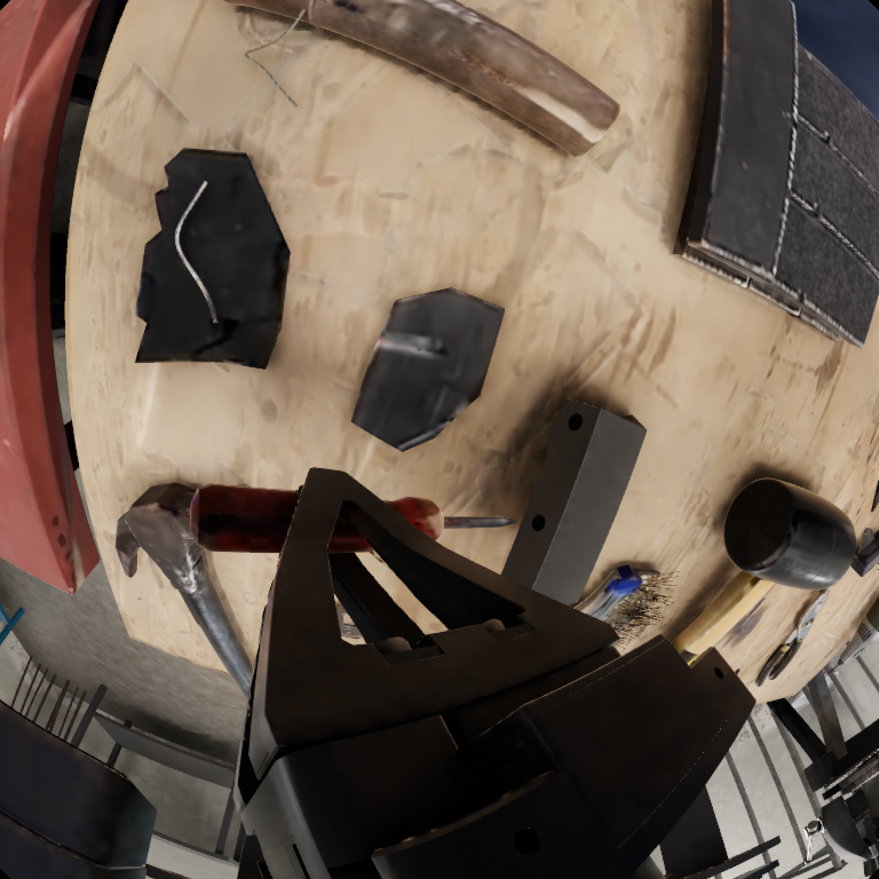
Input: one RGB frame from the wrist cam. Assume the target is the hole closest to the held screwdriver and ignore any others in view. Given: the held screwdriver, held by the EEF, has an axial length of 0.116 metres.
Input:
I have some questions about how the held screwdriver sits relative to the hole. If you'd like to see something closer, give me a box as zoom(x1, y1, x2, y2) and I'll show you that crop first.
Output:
zoom(450, 470, 570, 590)
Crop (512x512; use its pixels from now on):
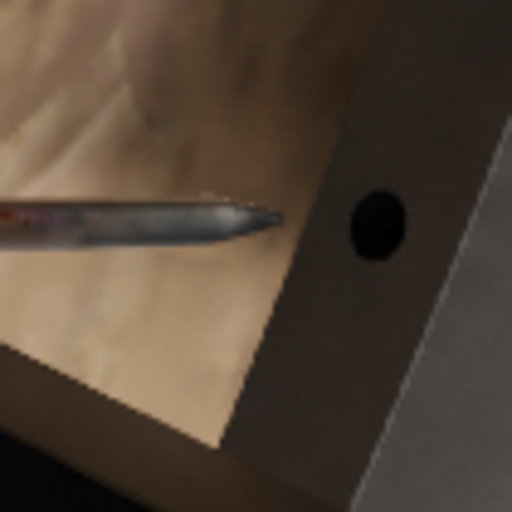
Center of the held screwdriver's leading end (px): [278, 218]
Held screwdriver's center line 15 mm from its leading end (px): [162, 221]

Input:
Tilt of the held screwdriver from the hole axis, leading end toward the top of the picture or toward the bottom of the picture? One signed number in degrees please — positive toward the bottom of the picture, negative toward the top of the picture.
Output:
-5
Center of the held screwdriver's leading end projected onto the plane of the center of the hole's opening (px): [375, 227]
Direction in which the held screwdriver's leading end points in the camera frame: [0.79, 0.11, 0.60]
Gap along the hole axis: 13.8 mm

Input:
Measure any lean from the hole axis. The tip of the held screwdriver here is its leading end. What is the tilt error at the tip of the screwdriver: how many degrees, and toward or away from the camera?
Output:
2° away from the camera

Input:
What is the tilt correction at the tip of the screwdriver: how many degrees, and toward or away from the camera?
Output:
2° toward the camera
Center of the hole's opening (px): [377, 225]
